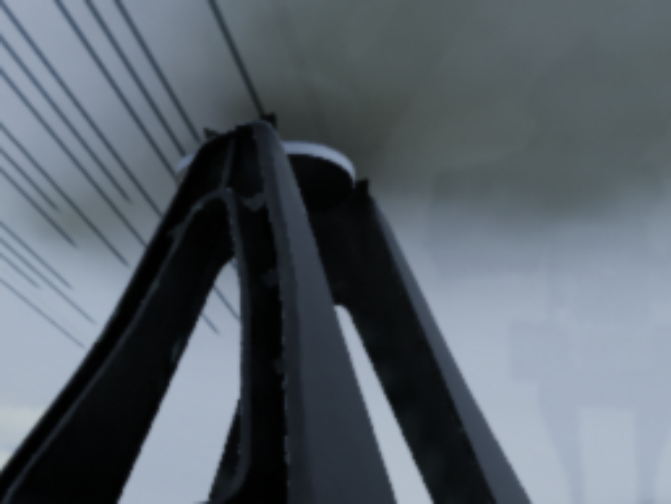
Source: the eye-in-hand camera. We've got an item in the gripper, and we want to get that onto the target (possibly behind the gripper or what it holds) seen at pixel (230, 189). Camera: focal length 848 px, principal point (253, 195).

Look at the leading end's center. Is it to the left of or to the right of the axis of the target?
Right

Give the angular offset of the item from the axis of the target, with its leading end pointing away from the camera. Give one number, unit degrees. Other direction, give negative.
1

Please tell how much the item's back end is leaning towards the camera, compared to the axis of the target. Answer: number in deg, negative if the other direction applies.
1

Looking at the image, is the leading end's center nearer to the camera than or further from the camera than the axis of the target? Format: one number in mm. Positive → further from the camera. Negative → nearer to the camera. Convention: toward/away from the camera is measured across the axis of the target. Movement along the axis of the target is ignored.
-11.6

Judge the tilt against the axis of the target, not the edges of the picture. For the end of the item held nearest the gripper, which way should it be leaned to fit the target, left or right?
left

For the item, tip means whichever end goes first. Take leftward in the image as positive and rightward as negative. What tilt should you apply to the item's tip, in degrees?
-6°

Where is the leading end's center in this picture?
(292, 169)

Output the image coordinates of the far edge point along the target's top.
(227, 215)

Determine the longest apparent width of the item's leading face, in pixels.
121 px

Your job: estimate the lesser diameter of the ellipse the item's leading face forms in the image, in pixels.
63 px

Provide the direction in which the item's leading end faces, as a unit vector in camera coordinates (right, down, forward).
[0.03, -0.87, 0.49]

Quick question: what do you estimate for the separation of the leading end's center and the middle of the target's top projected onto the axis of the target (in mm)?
0.9 mm

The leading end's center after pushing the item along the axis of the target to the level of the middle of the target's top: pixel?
(293, 164)
